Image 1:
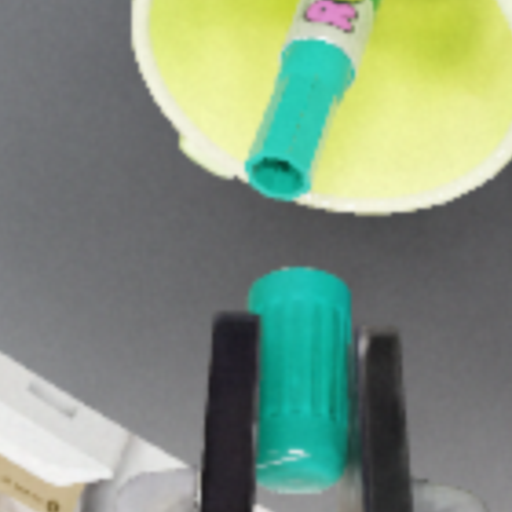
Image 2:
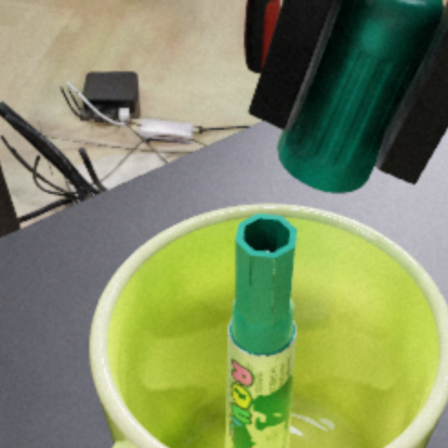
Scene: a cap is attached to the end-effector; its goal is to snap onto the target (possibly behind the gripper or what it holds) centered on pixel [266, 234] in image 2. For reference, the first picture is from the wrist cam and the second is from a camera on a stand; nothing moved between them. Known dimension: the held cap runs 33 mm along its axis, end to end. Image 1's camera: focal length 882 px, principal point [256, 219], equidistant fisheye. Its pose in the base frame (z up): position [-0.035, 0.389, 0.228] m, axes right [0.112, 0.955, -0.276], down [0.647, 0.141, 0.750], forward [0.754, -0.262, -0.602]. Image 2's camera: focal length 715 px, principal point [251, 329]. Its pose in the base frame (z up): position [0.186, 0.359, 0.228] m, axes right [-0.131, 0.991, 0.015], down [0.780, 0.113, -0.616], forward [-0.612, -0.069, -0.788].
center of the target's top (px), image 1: [277, 176]
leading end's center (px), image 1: [298, 297]
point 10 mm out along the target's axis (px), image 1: [262, 217]
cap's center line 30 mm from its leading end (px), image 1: [295, 463]
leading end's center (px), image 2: [323, 158]
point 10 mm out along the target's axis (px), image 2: [268, 197]
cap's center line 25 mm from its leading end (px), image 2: [378, 31]
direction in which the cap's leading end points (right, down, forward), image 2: [-0.25, 0.56, 0.79]
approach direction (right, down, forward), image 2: [-0.02, 0.62, 0.79]
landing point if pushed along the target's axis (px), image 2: [312, 251]
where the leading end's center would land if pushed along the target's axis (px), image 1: [330, 195]
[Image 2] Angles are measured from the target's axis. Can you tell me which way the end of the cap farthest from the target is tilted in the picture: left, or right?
Right
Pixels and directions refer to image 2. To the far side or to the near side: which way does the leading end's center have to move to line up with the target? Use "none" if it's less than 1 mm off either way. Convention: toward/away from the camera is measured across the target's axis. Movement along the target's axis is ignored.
far side
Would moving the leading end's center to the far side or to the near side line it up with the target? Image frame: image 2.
far side
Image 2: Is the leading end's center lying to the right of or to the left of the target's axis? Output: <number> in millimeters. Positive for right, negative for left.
10
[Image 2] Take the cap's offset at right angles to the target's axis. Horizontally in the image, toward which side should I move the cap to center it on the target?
The left.
